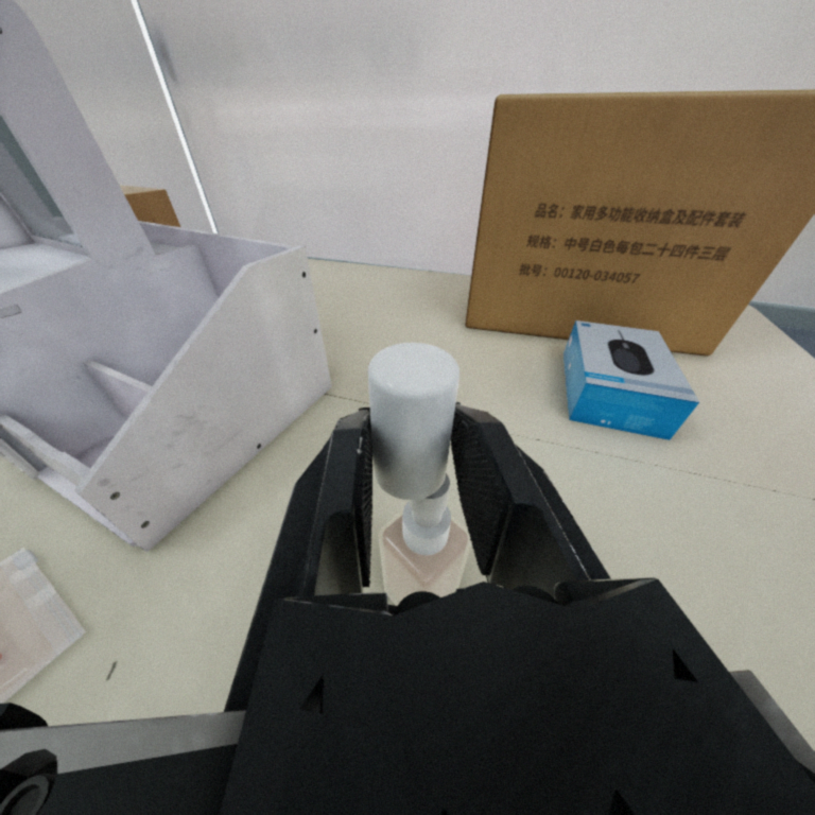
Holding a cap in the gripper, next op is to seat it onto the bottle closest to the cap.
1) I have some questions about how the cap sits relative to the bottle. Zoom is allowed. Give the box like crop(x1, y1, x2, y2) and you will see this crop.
crop(310, 330, 530, 550)
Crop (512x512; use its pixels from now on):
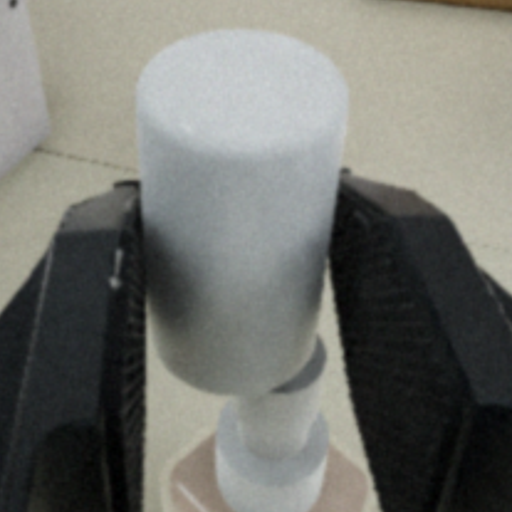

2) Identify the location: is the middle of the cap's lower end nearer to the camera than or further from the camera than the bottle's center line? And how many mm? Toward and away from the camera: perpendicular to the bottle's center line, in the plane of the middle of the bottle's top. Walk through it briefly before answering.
Leading end at [232, 325], bottle at [279, 349]
Gap along the axis ≈ 7.5 mm
Pushed straight on, it lands at [232, 356]
Its miss has a component of 10.1 px nearer to the camera
Scale that way ≈ 5.48 px/mm
Offset = 10.1 / 5.48 = 1.8 mm
Final answer: Nearer, 1.8 mm

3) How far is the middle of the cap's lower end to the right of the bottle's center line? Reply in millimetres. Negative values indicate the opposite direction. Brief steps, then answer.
Leading end at [232, 325], bottle at [279, 349]
Gap along the axis ≈ 7.5 mm
Pushed straight on, it lands at [232, 356]
Its miss has a component of 46.6 px to the left
Scale that way ≈ 6.61 px/mm
Offset = 46.6 / 6.61 = 7.0 mm
Final answer: -7.0

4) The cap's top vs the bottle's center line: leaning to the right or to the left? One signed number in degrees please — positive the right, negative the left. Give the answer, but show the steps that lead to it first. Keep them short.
Leading end at [232, 325]
30 mm back along its center line: [239, 166]
If it were straight, that would be at [235, 165]
The difference has a component of 4.1 px to the right
At about 8.5 px/mm, that's 4.1 / 8.5 = 0.5 mm
Its top leans asin(0.5 / 30) = 1° that way, so its leading end points to the left
Final answer: 1

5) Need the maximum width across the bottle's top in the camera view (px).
96 px

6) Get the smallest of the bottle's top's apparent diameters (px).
78 px

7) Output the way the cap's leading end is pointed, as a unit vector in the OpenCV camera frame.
[-0.02, 0.75, 0.66]
